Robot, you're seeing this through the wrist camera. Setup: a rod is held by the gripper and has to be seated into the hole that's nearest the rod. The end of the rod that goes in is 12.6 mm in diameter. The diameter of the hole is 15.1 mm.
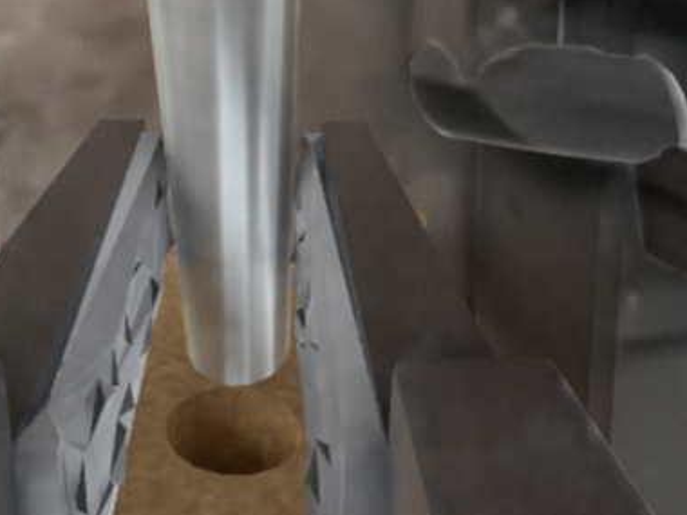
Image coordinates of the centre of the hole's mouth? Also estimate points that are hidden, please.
x=233, y=427

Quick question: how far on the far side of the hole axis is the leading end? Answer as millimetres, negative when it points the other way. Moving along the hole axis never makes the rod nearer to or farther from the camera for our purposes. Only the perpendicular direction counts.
-0.5

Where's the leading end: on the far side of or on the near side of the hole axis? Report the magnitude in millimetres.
0.5 mm to the near side

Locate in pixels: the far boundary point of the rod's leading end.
x=240, y=315

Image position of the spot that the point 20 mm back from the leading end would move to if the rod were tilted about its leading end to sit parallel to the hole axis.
x=251, y=177

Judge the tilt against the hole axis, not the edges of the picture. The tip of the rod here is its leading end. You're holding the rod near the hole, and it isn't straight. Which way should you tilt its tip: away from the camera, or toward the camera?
toward

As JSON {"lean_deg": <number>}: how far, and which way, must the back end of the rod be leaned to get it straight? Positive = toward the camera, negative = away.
{"lean_deg": -17.2}

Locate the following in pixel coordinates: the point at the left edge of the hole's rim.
x=165, y=423

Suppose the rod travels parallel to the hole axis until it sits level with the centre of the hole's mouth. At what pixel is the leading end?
x=234, y=430

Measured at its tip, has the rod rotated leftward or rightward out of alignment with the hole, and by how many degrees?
Rightward, 4.6°

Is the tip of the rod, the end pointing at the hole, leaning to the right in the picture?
Yes

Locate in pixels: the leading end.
x=239, y=353
